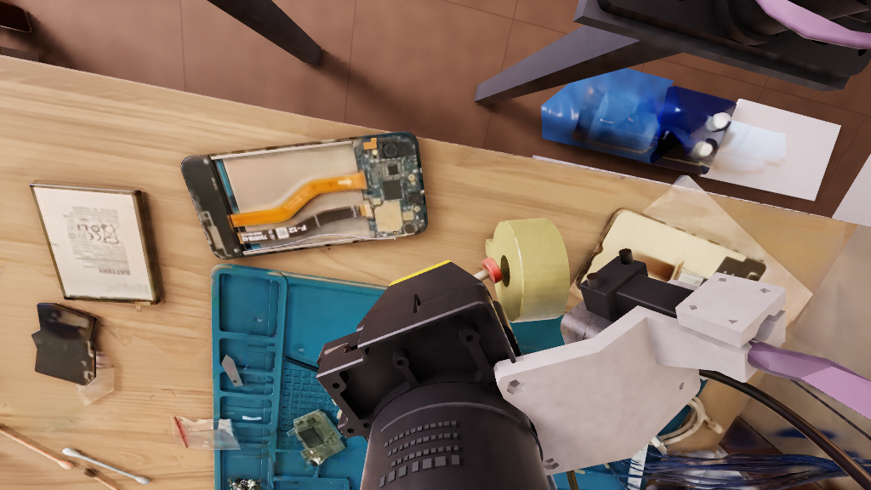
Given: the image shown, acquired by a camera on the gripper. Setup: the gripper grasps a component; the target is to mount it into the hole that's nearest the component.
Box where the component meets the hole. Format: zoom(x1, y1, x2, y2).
zoom(450, 210, 550, 310)
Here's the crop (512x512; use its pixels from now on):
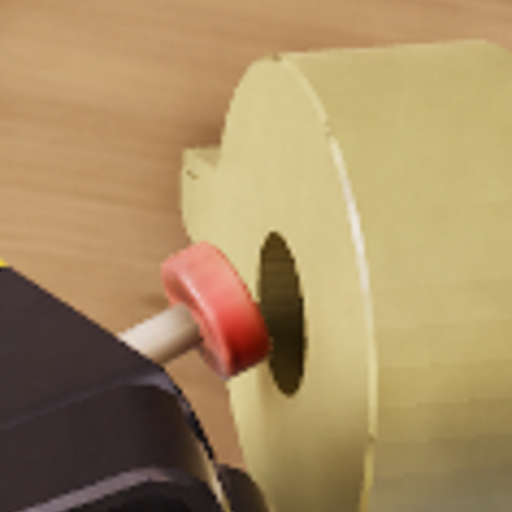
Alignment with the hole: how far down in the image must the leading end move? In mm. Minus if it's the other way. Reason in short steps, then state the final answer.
Leading end at [238, 297], hole at [280, 314]
Gap along the axis ≈ 5.1 mm
Pushed straight in, it lands at [278, 294]
Its miss has a component of 19.5 px up in the image
Scale that way ≈ 8.24 px/mm
Offset = 19.5 / 8.24 = 2.4 mm
Answer: 2.4
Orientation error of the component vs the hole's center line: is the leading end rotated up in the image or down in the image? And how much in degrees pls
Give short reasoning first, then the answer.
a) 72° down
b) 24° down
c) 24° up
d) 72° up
Leading end at [238, 297]
10 mm back along its center line: [167, 336]
If it were straight, that would be at [158, 304]
The difference has a component of 32.8 px down in the image
At about 8.28 px/mm, that's 32.8 / 8.28 = 4.0 mm
Its tail end leans asin(4.0 / 10) = 24° that way, so its leading end points up in the image
Answer: c
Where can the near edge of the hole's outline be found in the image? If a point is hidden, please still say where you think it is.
[305, 312]
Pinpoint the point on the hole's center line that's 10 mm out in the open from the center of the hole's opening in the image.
[200, 320]
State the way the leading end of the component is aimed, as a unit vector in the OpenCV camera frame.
[0.88, -0.46, 0.09]
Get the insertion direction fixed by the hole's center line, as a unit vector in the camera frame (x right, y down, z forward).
[0.99, -0.07, 0.08]
